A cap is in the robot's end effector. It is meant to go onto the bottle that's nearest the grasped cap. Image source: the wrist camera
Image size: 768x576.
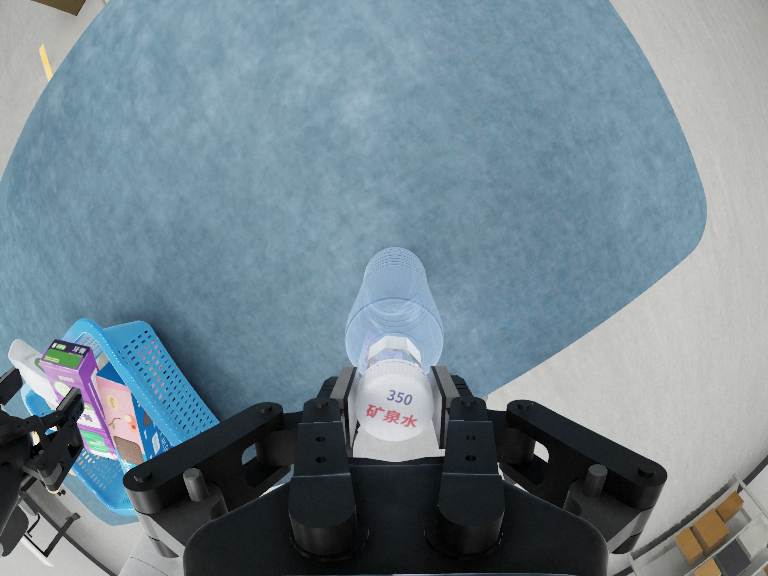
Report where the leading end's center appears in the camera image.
(394, 392)
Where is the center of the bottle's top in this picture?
(393, 372)
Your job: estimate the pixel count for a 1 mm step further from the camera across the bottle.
1.7
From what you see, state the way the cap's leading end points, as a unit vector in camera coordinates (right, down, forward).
[0.02, -0.17, 0.99]
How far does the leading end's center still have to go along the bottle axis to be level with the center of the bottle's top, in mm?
14 mm
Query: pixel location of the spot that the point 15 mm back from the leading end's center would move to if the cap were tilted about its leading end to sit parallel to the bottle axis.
(394, 412)
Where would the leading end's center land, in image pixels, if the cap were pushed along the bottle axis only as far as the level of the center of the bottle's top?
(394, 376)
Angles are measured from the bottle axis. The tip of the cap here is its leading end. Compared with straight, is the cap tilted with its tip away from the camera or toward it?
It's tilted with its tip away from the camera.
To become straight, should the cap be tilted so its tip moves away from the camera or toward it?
It should be tilted so its tip moves toward the camera.
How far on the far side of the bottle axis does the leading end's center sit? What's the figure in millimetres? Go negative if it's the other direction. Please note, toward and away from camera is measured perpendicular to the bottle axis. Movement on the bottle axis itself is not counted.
2
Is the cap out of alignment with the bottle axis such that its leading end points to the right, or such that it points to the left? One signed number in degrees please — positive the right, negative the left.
-1
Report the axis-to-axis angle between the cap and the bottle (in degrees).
8°
